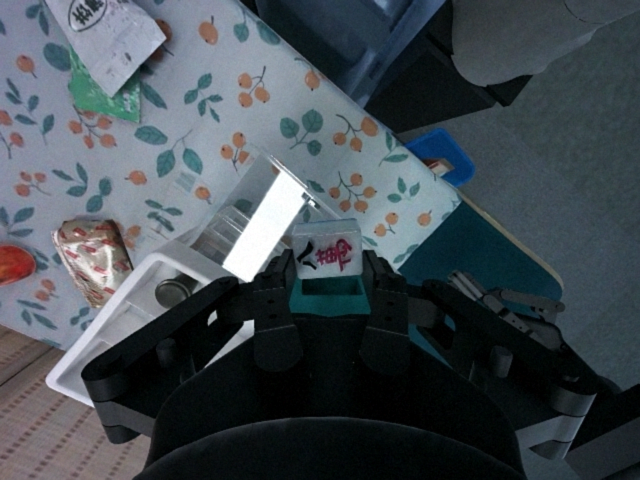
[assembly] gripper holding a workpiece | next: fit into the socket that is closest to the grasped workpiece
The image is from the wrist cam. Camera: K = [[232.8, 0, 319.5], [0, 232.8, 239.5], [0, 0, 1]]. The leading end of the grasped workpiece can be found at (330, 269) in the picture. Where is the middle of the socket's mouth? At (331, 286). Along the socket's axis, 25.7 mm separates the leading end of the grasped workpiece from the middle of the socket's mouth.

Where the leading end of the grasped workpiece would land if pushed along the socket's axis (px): (328, 301)
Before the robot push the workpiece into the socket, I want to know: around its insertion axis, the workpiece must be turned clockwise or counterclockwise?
Counterclockwise
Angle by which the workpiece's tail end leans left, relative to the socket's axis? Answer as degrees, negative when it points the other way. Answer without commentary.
+8
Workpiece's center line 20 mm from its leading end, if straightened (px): (331, 243)
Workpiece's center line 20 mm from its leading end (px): (327, 244)
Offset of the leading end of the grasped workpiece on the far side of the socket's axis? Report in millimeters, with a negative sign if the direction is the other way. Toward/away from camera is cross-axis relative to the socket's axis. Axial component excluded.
-21.3
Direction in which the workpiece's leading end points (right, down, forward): [0.11, 0.91, 0.40]
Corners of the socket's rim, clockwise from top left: (302, 278), (357, 278), (363, 295), (301, 295)
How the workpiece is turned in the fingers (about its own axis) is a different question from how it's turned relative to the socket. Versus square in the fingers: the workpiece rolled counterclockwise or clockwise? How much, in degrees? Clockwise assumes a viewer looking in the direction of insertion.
0°
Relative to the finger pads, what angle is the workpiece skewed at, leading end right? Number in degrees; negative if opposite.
+6
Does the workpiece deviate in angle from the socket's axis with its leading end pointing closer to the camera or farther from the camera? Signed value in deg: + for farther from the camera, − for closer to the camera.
+5
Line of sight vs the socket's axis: 60°
